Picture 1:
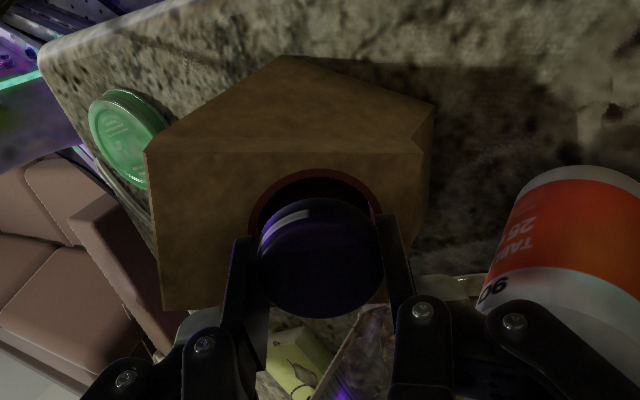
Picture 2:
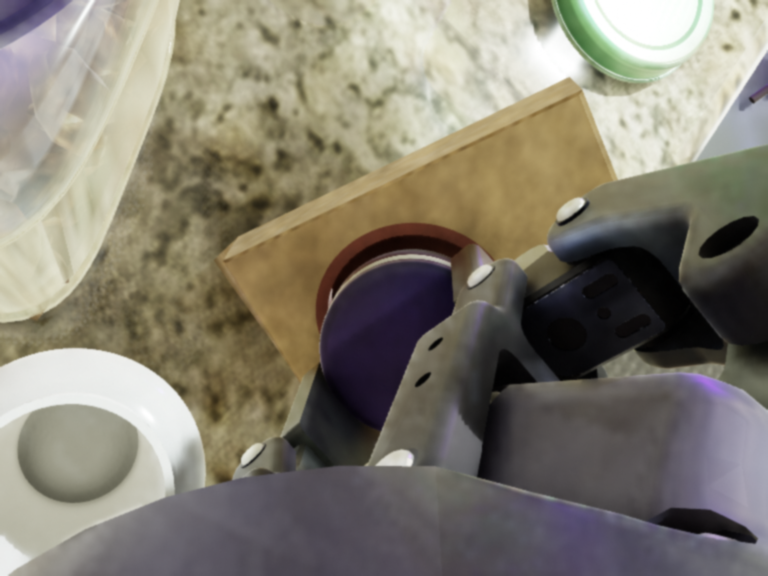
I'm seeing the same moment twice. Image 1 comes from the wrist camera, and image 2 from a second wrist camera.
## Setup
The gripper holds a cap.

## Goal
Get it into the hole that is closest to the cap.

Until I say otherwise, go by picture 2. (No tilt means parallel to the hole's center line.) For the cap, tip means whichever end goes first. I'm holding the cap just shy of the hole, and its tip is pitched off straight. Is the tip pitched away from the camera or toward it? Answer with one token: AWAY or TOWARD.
AWAY
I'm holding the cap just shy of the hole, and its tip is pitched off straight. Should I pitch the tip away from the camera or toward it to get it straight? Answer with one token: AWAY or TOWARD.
TOWARD
